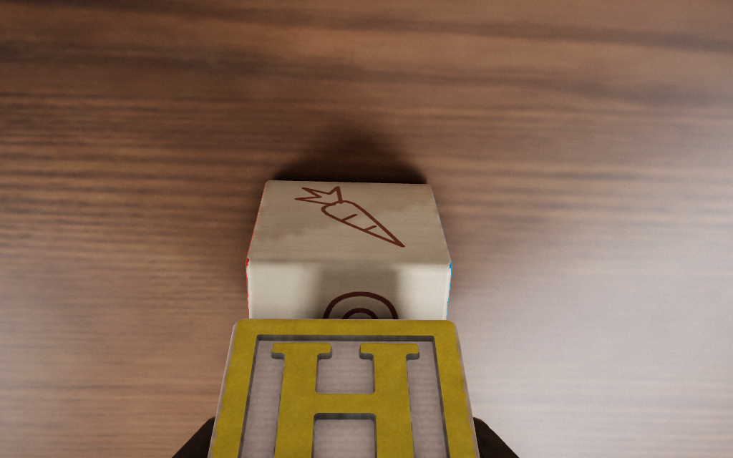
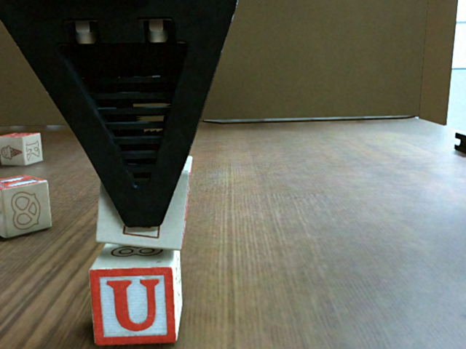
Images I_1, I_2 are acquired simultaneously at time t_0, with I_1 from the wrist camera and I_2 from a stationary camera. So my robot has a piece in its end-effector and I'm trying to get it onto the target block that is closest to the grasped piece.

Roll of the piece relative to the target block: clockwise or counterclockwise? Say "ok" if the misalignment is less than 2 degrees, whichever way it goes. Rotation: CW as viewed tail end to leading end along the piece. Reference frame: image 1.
ok
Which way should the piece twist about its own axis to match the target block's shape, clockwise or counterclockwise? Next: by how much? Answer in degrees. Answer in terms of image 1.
Clockwise, 1 degree
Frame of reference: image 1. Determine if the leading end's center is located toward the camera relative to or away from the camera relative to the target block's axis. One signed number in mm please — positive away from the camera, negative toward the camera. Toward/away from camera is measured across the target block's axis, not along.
3
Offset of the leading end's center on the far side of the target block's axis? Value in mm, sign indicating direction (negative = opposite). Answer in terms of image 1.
3
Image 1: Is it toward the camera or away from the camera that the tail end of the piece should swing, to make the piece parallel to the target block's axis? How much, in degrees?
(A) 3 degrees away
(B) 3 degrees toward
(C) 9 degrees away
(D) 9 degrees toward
D
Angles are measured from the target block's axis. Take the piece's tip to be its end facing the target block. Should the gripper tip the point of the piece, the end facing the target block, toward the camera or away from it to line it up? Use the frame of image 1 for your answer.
Away from it
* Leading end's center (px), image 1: [345, 393]
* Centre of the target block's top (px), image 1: [347, 347]
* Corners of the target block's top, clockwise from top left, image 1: [243, 259], [454, 263], [437, 423], [251, 421]
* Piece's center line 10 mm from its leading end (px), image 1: [344, 451]
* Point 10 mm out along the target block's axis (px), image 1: [347, 390]
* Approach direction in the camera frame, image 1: [-0.03, -0.46, 0.89]
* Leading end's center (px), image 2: [143, 234]
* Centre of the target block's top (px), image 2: [136, 252]
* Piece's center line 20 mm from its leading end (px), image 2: [148, 183]
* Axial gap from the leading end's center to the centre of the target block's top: 7 mm
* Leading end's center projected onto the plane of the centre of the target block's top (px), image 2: [144, 252]
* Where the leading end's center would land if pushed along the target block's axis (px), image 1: [345, 362]
